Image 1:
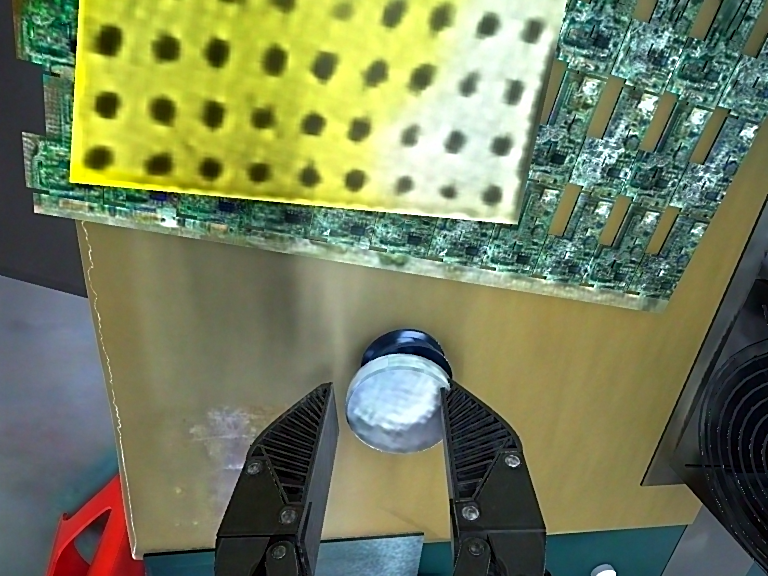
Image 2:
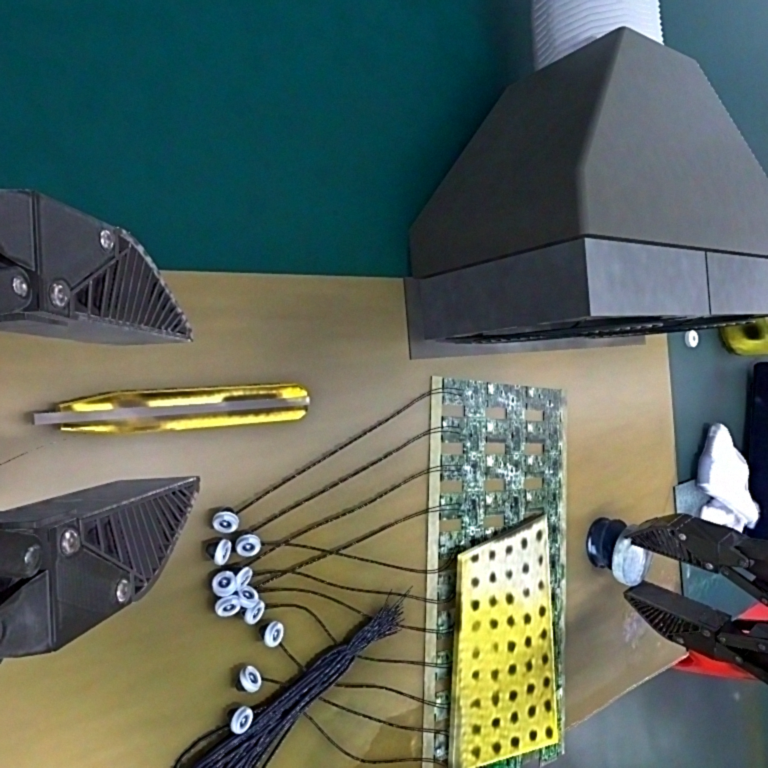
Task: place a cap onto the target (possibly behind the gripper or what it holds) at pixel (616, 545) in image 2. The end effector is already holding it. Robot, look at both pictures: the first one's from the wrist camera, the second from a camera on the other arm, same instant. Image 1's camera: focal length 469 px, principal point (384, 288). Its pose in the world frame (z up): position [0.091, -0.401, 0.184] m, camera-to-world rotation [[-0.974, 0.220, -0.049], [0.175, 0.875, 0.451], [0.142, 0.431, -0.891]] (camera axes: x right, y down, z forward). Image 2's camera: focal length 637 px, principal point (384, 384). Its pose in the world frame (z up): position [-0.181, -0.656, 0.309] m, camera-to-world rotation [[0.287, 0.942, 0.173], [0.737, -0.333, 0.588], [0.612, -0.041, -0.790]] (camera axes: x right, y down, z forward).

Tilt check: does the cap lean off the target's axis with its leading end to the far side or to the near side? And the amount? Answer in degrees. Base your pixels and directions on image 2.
near side, 4.2°
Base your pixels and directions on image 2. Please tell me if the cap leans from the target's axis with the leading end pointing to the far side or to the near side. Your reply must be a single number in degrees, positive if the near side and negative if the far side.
4.2
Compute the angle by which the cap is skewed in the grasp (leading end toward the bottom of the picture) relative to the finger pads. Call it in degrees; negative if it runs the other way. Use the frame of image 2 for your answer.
0.8
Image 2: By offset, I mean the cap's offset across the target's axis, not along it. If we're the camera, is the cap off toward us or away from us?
away from us
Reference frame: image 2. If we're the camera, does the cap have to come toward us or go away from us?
toward us
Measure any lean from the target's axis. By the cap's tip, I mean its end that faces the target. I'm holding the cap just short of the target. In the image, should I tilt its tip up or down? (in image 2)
Down
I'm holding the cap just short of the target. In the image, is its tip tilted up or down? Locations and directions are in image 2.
Up
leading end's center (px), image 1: (401, 398)
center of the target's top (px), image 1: (408, 384)
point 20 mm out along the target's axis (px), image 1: (417, 414)
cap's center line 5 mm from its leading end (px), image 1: (401, 406)
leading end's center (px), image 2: (628, 553)
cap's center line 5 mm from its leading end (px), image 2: (634, 555)
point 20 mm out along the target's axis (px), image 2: (640, 549)
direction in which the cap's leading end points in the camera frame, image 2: [-0.63, -0.12, 0.76]
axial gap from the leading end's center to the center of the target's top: 9.1 mm
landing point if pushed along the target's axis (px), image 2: (617, 551)
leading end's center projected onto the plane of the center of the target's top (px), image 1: (397, 385)
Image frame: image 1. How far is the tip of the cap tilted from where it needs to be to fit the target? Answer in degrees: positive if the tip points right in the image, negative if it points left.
+9.3°
